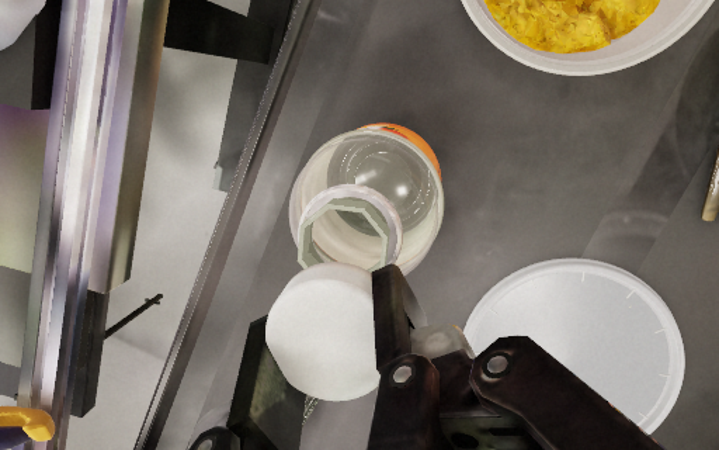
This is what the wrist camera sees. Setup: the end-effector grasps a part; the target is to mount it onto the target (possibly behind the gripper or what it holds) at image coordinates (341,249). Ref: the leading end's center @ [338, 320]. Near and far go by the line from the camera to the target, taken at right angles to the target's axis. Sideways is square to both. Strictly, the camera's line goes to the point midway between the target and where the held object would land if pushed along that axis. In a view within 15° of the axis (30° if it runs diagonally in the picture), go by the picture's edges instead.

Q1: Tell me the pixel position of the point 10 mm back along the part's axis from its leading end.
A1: [331, 336]
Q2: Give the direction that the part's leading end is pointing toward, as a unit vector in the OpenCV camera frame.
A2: [0.16, -0.26, 0.95]
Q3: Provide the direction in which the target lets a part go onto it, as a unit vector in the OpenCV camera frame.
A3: [0.13, -0.22, 0.97]
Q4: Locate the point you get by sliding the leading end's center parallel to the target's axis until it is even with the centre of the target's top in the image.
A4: [349, 294]
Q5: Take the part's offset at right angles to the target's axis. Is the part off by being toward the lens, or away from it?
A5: Away from the lens, 12 mm.
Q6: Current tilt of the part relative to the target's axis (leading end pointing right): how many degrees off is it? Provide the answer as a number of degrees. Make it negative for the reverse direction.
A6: 1
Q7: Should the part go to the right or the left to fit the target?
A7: It should go to the left.
